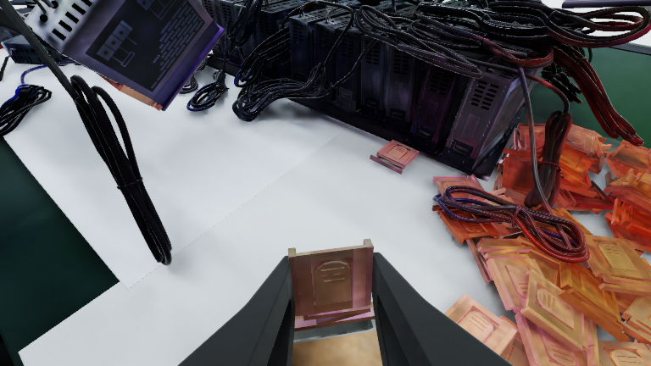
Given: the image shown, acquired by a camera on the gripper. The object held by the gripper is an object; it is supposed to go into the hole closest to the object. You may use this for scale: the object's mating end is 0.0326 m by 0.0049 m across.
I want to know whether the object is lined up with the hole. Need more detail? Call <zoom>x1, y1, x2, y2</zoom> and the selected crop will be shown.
<zoom>230, 146, 450, 366</zoom>
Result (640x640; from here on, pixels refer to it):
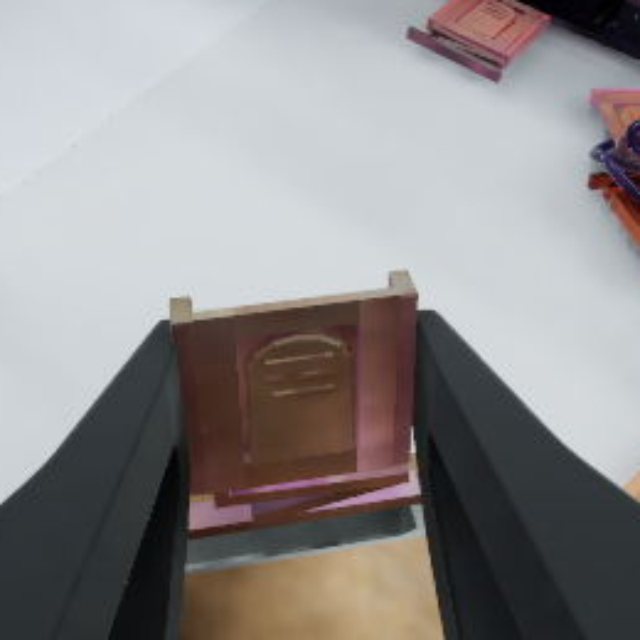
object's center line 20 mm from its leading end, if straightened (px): [296, 398]
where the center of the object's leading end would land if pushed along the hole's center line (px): [301, 525]
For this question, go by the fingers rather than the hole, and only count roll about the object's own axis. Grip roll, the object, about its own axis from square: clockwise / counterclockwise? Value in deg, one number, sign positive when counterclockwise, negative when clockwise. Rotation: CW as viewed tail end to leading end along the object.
8.2
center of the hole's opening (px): [279, 525]
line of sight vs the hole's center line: 37.9°
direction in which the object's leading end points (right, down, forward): [0.03, 0.90, 0.44]
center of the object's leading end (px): [300, 509]
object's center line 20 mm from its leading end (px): [297, 398]
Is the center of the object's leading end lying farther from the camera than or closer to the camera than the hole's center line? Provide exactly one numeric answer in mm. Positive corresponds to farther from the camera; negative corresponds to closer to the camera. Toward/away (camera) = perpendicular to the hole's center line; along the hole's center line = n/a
-0.3
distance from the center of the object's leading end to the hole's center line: 2.9 mm
